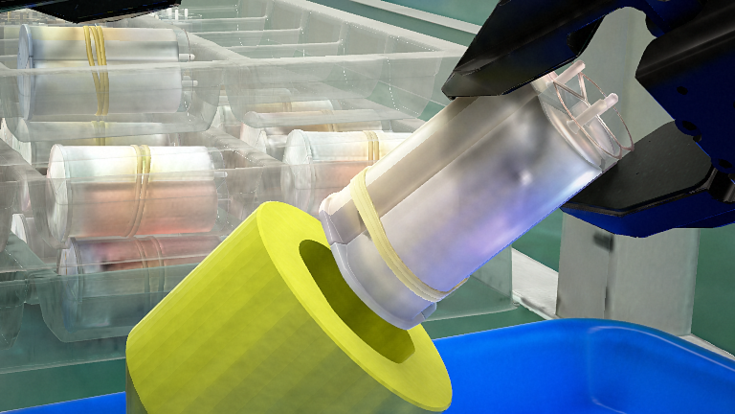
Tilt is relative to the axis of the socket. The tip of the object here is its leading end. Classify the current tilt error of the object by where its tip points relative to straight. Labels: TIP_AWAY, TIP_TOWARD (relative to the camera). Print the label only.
TIP_AWAY

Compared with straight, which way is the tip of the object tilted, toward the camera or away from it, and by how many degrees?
Away from the camera, 10°

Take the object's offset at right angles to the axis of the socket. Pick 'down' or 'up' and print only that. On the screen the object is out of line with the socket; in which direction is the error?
up

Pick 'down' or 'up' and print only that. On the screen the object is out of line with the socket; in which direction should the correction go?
down

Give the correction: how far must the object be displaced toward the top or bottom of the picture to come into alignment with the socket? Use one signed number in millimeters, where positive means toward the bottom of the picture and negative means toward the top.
+3.9 mm

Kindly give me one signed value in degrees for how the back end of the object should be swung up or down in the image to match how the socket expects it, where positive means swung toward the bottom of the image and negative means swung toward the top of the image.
-4°

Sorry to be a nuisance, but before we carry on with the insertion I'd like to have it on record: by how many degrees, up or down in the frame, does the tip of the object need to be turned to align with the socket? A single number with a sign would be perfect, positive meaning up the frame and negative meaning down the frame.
-4°

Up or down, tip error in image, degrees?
Up 4°
